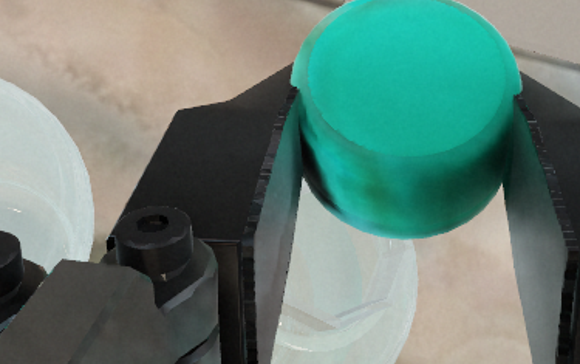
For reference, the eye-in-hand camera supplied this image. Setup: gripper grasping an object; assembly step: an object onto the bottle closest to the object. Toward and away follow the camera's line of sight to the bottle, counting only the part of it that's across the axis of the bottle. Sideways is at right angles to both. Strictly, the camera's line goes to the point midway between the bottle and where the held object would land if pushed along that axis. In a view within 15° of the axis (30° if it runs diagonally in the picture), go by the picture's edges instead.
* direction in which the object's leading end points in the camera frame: [0.03, 0.64, 0.77]

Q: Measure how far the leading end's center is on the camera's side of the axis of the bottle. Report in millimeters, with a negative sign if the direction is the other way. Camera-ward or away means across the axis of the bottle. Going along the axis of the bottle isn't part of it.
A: -9.4

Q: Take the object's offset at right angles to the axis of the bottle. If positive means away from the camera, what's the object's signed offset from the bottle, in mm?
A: +9.4 mm

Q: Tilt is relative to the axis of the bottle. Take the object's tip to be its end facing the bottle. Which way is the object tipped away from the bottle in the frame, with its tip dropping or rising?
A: dropping

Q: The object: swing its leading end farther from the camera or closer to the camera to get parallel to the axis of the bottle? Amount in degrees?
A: closer, 5.8°

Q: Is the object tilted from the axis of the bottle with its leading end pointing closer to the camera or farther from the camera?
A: farther
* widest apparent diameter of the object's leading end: 212 px
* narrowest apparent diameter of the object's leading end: 182 px
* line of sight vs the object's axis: 31.5°
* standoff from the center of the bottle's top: 20.1 mm
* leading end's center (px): [402, 142]
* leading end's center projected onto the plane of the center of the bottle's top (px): [361, 170]

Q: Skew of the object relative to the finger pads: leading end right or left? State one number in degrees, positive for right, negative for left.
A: -0.1
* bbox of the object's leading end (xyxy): [296, 57, 508, 241]
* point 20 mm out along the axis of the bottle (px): [379, 225]
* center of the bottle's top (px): [339, 243]
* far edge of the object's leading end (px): [483, 92]
